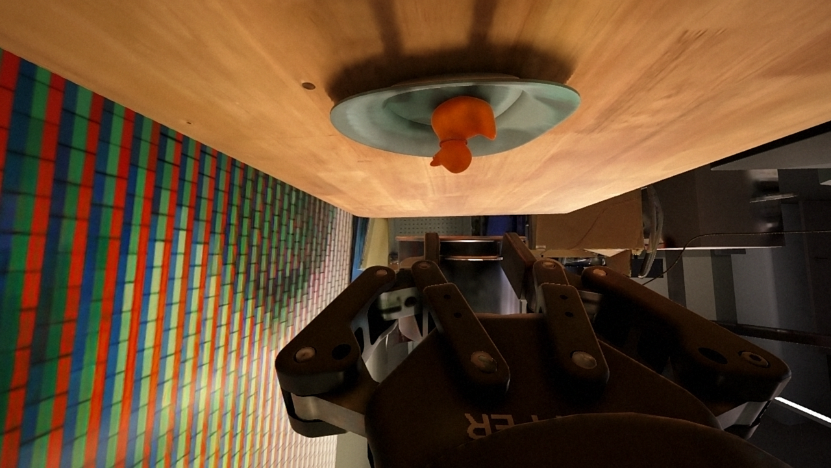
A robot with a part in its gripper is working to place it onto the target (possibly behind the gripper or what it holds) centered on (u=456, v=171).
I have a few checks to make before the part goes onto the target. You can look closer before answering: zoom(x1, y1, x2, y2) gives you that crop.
zoom(360, 100, 570, 310)
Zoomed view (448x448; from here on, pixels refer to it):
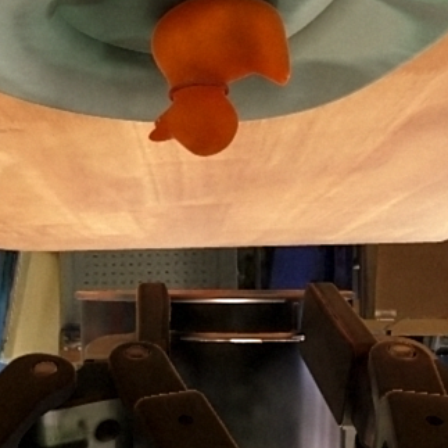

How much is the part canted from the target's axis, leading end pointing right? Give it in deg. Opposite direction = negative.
1.0

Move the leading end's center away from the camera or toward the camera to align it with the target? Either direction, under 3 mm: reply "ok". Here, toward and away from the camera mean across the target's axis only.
ok

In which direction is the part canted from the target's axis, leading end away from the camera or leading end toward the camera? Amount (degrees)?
Toward, 4.6 degrees

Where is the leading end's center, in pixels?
(209, 290)

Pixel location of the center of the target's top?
(205, 151)

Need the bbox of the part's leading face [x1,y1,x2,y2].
[73, 289, 354, 292]

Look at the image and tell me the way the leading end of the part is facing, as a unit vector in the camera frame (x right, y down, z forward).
[-0.01, -1.00, 0.00]

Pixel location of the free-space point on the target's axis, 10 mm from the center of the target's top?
(206, 179)

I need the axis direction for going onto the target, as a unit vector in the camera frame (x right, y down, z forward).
[-0.01, -1.00, 0.08]

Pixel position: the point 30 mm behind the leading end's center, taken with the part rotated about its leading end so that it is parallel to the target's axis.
(211, 376)

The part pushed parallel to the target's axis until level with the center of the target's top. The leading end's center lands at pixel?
(206, 153)
